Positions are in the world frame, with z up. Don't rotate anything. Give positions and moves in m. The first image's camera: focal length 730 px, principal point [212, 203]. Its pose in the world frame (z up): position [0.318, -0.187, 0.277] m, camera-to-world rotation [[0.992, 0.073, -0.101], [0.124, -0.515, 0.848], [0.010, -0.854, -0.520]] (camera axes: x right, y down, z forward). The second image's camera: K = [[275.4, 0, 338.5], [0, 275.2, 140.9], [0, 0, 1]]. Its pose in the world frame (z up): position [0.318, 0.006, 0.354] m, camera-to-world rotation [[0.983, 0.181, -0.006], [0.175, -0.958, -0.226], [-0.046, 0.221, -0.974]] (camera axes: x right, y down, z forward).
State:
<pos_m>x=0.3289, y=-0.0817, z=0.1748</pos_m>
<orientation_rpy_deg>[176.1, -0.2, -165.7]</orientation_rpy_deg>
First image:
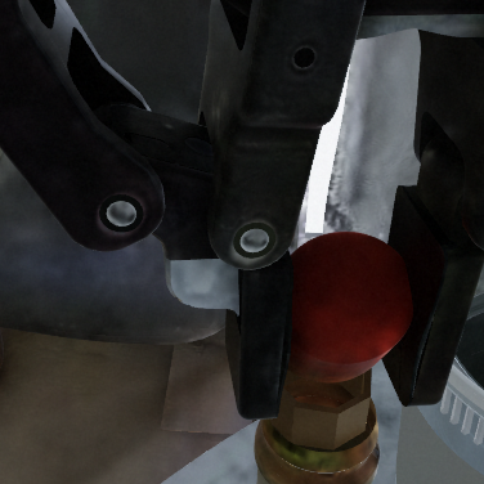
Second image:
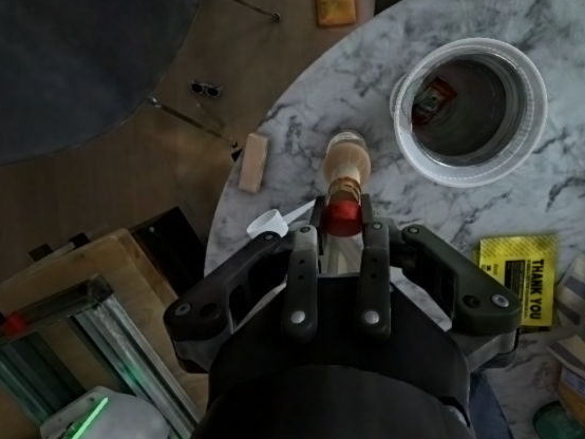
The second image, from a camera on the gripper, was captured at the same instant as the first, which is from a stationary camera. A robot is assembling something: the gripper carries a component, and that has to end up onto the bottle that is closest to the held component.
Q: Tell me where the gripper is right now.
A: x=0.3289, y=-0.0817, z=0.1748
